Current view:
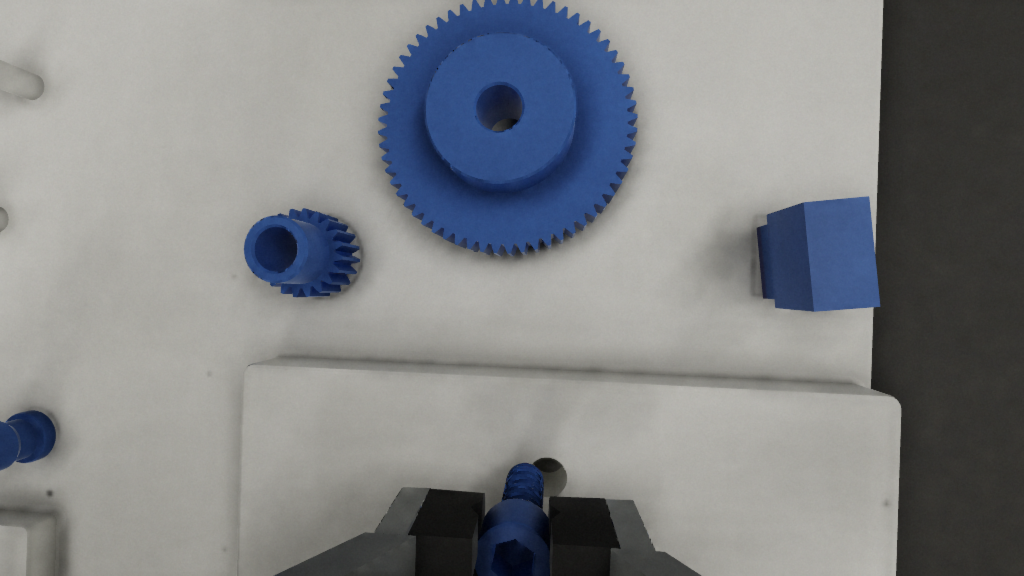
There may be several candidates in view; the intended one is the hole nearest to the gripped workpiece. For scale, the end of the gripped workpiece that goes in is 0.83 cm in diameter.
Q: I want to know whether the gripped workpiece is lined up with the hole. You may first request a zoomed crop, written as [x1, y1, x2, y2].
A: [460, 380, 640, 560]
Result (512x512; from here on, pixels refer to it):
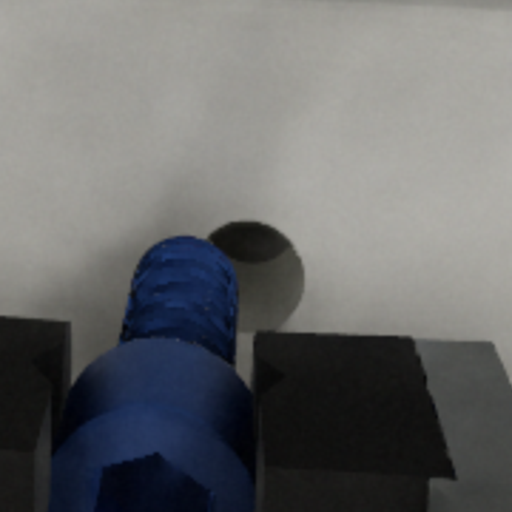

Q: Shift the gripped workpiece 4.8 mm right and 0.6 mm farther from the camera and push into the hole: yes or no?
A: No. Tilt the gripped workpiece's tail end 3 degrees closer to the camera, pivoting on its leading end. Then make that move, and slide it straight in.

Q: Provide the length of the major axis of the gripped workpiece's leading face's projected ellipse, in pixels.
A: 107 px

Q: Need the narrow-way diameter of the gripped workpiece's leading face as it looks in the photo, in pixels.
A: 100 px

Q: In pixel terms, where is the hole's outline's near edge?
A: [253, 222]

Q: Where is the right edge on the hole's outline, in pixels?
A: [303, 285]

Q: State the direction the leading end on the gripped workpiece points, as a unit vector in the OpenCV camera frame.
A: [0.10, -0.04, 0.99]

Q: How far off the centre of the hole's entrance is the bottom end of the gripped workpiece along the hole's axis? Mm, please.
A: 4.4 mm

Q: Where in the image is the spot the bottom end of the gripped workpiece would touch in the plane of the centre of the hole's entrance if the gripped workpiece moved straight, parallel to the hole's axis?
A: [189, 261]

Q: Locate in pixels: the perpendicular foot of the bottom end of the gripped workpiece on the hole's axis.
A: [246, 300]

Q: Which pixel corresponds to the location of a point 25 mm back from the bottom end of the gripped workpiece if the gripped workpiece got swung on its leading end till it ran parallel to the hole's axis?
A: [156, 458]
